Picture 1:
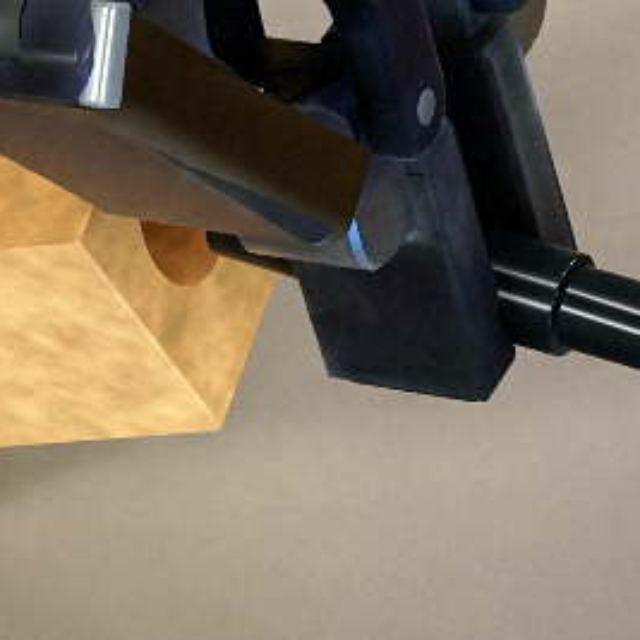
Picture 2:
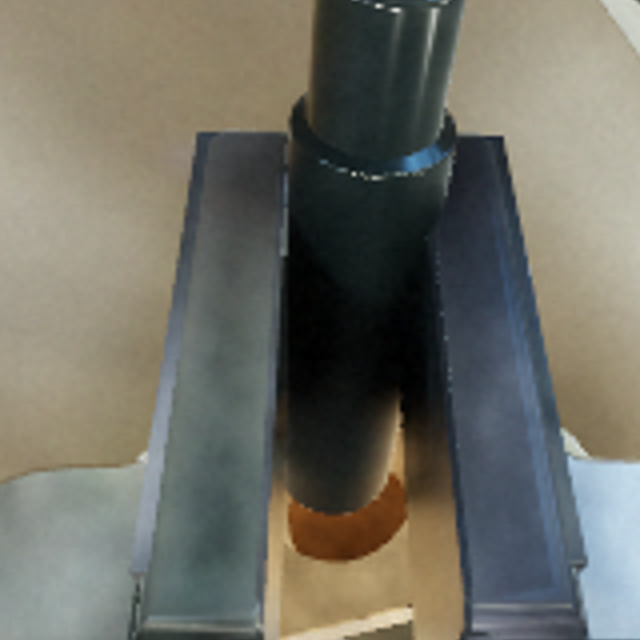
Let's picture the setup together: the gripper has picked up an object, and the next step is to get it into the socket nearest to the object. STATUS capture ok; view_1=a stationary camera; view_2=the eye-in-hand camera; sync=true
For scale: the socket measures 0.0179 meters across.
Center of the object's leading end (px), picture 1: [229, 204]
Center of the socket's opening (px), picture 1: [181, 209]
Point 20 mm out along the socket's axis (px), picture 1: [327, 195]
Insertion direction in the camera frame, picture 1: [-0.84, 0.06, 0.54]
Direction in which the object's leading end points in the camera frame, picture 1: [-0.88, -0.27, 0.40]
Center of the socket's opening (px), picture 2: [337, 473]
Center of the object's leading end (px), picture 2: [333, 461]
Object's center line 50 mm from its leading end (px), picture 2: [382, 54]
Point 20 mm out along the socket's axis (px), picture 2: [325, 431]
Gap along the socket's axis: 6.5 mm
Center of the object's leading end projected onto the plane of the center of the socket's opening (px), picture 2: [336, 473]
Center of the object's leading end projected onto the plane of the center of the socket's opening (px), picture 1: [182, 209]
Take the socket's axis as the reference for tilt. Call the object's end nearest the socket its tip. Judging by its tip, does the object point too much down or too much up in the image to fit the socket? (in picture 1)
up
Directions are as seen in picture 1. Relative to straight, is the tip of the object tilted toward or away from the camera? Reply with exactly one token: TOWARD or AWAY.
TOWARD
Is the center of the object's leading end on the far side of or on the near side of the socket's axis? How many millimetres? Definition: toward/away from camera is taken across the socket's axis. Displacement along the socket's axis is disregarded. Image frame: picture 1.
Far side, 0.1 mm
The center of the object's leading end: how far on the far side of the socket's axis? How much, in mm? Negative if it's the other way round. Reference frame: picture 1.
0.1
